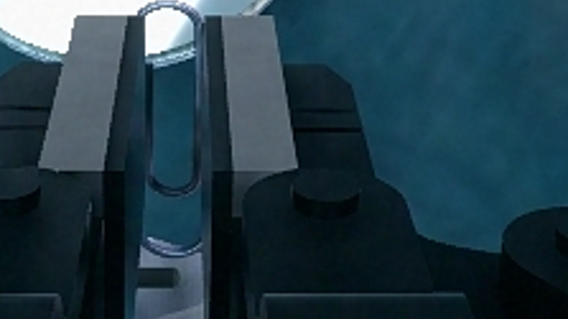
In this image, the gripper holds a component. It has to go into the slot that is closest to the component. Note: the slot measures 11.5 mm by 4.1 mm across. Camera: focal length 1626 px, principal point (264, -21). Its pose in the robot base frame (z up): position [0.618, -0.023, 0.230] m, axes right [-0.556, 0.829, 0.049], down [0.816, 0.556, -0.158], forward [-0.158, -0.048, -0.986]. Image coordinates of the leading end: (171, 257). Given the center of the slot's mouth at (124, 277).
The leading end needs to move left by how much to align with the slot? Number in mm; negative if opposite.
5
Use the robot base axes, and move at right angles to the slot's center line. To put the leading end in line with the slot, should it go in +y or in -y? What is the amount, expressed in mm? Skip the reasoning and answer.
-y, 4 mm
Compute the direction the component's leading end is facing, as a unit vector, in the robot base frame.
[0.73, 0.49, -0.48]
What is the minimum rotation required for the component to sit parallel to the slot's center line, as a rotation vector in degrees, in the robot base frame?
[0, 0, 0]
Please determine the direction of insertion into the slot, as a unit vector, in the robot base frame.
[0.73, 0.49, -0.48]
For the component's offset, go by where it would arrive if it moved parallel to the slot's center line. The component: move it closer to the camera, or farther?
Closer
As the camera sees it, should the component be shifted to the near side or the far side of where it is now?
the near side
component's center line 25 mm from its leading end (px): (172, 33)
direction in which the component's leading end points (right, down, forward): [-0.02, 0.94, 0.34]
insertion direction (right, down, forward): [-0.03, 0.94, 0.33]
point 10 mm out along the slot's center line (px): (123, 189)
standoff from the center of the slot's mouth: 1 mm
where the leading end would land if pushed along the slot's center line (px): (171, 268)
